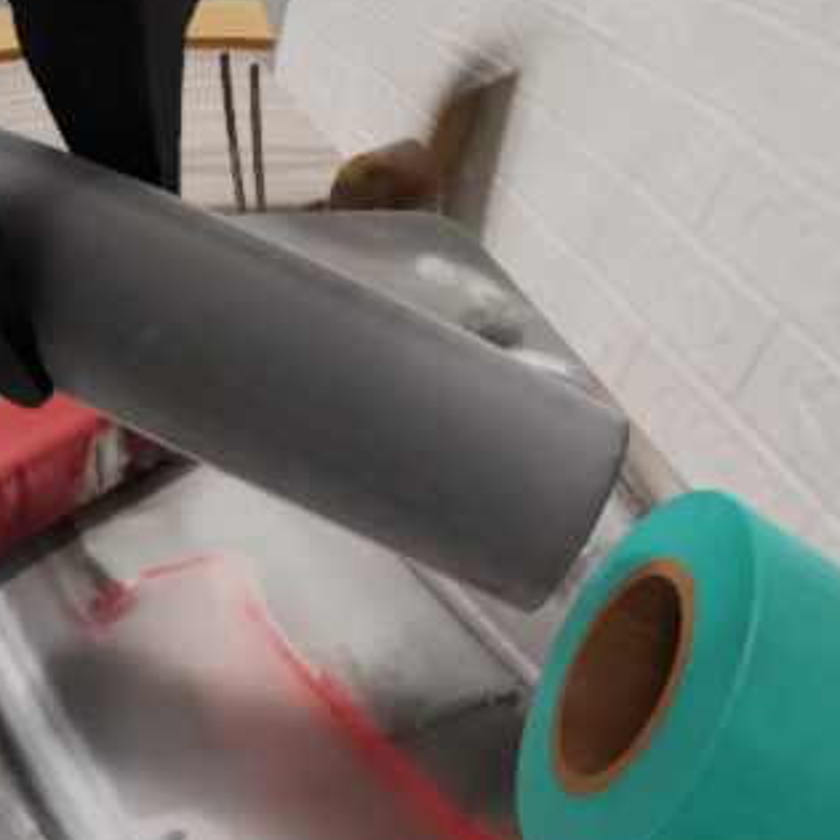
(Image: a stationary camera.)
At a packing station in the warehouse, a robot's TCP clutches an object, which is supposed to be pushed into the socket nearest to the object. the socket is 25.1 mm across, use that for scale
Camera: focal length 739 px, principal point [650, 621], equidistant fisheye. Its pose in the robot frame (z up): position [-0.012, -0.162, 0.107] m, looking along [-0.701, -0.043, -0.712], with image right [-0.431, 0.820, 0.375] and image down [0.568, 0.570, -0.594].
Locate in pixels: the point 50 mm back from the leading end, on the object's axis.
[167, 317]

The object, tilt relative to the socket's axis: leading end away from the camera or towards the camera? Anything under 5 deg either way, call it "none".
none

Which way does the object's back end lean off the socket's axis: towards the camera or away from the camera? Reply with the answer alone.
away

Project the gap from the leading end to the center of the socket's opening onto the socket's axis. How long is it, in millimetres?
13.2 mm

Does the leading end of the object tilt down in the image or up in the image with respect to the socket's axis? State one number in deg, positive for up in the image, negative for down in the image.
1

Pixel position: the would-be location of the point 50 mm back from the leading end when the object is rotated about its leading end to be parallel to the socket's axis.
[163, 302]

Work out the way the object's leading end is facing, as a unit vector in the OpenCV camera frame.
[0.84, 0.40, 0.37]

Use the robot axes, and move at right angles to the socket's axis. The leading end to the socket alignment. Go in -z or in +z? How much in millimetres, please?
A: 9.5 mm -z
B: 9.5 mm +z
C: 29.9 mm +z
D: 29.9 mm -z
A

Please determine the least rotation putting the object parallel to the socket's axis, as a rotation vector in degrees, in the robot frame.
[-3, -1, 2]

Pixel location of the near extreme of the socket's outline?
[658, 705]

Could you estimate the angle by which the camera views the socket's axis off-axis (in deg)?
65 deg

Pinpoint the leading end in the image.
[571, 513]

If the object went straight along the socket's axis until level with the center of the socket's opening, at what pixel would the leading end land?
[667, 565]

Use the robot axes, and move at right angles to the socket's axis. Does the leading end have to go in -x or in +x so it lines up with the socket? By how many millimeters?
+x, 9.9 mm

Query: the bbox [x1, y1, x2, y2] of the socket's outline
[558, 575, 682, 776]

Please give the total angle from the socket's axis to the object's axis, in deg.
4 deg
